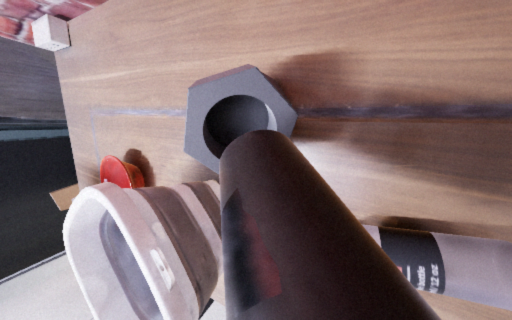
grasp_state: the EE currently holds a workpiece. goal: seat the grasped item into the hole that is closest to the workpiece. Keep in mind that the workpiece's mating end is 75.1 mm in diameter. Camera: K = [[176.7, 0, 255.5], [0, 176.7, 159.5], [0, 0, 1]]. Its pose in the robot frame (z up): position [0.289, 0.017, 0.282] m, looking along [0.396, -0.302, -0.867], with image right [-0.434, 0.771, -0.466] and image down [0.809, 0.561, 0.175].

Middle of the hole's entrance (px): (241, 133)
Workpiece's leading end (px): (257, 162)
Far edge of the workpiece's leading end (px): (263, 185)
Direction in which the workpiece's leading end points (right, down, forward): [-0.24, -0.63, 0.74]
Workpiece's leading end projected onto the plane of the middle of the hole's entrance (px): (252, 145)
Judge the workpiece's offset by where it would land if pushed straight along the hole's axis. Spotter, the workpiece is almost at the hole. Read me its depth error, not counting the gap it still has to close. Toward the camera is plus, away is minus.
-17.6 mm
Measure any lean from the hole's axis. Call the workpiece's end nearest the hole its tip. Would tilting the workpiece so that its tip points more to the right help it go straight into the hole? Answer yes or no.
yes
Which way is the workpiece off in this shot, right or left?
It's off to the right.
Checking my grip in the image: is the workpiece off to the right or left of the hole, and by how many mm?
Right, 8.1 mm
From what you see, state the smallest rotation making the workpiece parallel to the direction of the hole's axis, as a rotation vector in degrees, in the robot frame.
[9, -5, 4]
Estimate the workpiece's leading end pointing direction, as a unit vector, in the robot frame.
[-0.11, -0.76, -0.64]
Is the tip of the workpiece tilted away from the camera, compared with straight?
No
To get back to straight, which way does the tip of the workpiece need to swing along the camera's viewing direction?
Away from the camera
